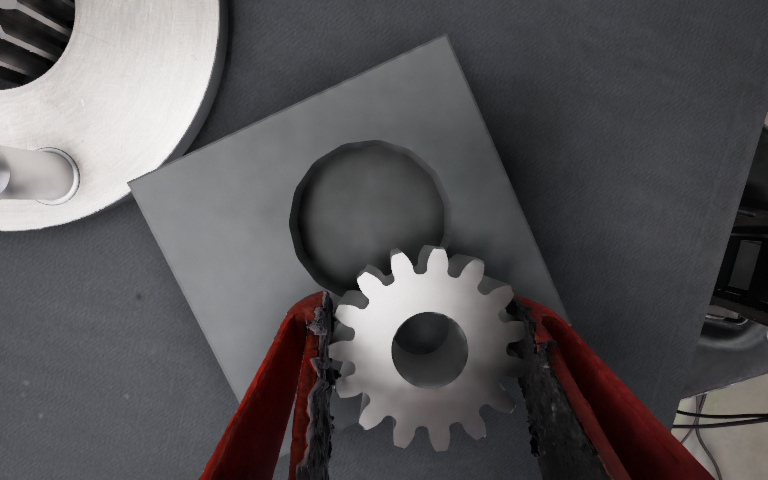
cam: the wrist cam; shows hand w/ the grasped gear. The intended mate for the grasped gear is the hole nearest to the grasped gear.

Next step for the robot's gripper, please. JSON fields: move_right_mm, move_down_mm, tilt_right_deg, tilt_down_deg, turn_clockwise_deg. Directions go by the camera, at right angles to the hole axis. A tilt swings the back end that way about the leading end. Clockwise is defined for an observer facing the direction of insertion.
{"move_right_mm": -12.8, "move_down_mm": -26.8, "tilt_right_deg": 1, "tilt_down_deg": 5, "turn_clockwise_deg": 0}

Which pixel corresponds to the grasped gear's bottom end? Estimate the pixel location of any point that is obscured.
[420, 325]

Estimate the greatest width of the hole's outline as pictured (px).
163 px

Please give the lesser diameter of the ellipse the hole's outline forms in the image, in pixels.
161 px

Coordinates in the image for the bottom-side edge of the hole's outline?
[371, 303]

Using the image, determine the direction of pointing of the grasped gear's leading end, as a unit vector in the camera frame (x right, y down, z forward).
[0.00, 0.00, 1.00]

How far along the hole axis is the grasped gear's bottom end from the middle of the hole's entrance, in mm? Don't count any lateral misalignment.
Hard to tell from nearly end-on: roughly 0 to 8 mm. A look from the side would settle it.

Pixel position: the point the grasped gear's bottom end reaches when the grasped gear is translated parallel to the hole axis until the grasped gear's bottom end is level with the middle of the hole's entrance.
[418, 320]
